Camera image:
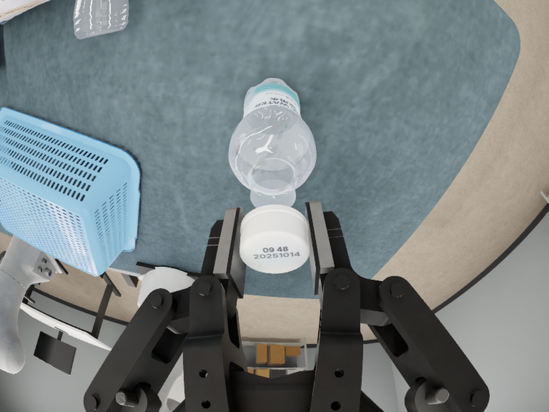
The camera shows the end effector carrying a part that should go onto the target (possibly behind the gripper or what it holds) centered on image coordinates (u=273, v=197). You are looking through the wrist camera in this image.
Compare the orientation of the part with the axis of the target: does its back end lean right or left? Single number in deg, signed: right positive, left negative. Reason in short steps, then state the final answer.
Leading end at [274, 229]
10 mm back along its center line: [274, 246]
If it were straight, that would be at [274, 247]
The difference has a component of 0.2 px left
At about 2.37 px/mm, that's 0.2 / 2.37 = 0.1 mm
Its back end leans asin(0.1 / 10) = 1° that way, so its leading end points right
Answer: -1
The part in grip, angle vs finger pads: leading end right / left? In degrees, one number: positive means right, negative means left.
0
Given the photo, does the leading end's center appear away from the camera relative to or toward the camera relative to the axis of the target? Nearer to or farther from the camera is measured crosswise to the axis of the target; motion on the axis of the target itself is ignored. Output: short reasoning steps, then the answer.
Leading end at [274, 229], target at [273, 197]
Gap along the axis ≈ 26.6 mm
Pushed straight on, it lands at [273, 191]
Its miss has a component of 6.2 px toward the camera
Scale that way ≈ 1.41 px/mm
Offset = 6.2 / 1.41 = 4.4 mm
Answer: Toward
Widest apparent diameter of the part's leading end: 67 px
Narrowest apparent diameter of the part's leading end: 46 px
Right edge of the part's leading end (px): [308, 228]
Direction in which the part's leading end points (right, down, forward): [0.00, -0.67, 0.74]
